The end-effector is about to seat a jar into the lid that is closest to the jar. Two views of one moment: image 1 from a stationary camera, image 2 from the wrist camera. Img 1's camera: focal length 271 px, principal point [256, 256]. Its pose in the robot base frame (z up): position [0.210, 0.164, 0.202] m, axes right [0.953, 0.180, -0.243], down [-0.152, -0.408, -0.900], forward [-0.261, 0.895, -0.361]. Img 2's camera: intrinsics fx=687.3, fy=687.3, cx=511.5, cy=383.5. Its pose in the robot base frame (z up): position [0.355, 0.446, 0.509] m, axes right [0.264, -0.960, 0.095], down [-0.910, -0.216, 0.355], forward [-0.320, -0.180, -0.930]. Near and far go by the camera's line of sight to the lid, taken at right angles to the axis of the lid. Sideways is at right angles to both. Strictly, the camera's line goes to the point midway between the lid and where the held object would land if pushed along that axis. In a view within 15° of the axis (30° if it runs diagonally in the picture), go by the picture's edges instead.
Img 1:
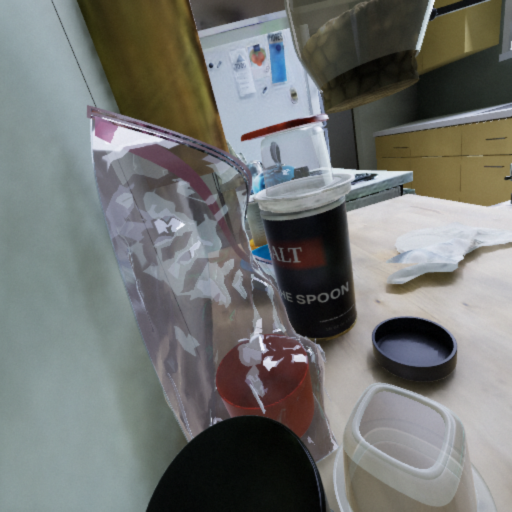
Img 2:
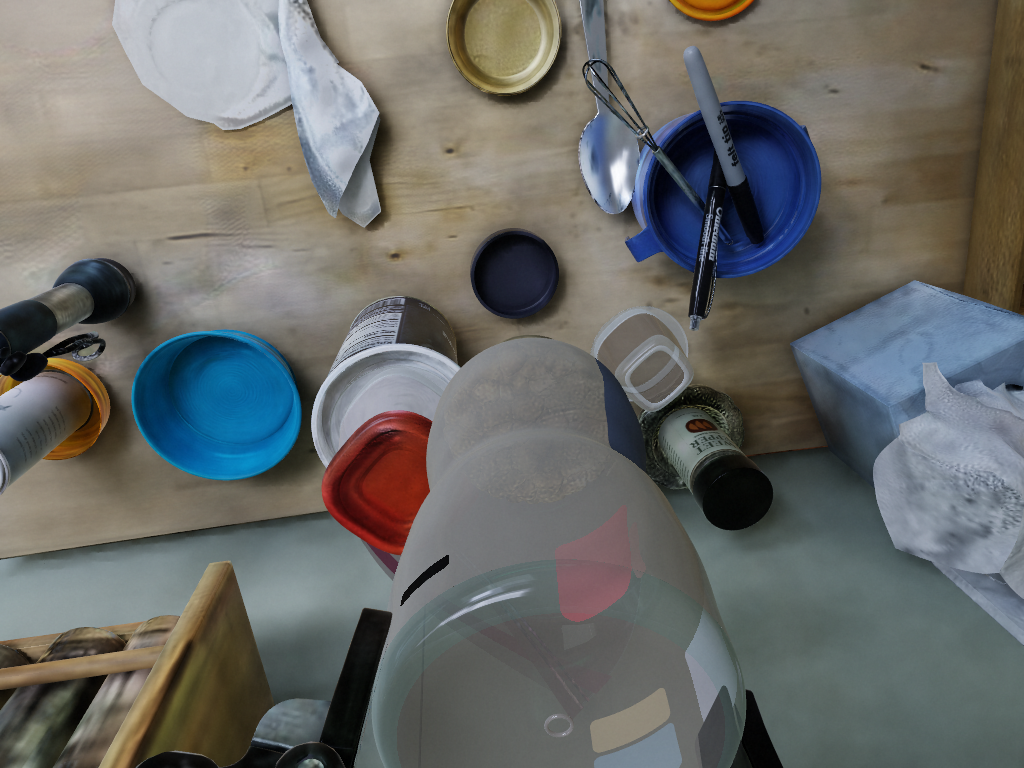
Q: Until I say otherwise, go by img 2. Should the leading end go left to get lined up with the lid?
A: no

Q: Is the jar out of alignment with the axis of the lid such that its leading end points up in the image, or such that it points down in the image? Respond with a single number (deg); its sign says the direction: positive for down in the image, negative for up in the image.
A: -1

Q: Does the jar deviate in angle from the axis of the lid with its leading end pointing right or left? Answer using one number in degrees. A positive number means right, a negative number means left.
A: 5

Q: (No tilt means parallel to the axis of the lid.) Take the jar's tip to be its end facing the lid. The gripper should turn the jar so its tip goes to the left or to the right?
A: So the tip goes to the left.

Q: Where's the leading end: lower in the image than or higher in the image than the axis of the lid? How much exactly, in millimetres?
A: lower, 14 mm

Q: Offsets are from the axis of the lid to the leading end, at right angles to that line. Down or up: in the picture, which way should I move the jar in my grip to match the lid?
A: up
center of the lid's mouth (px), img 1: [411, 338]
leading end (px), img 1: [369, 98]
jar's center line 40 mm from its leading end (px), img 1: [358, 28]
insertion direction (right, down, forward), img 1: [0.24, 0.90, 0.36]
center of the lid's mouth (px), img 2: [515, 275]
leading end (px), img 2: [529, 392]
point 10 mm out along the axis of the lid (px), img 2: [516, 278]
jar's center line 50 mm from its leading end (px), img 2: [533, 441]
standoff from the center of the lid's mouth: 195 mm
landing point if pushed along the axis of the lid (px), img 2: [497, 294]
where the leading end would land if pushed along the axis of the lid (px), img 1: [388, 333]

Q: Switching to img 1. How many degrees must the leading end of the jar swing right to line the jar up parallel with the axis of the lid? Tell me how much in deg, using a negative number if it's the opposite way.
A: -4

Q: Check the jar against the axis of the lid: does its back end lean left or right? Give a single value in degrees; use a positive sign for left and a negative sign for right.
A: 4
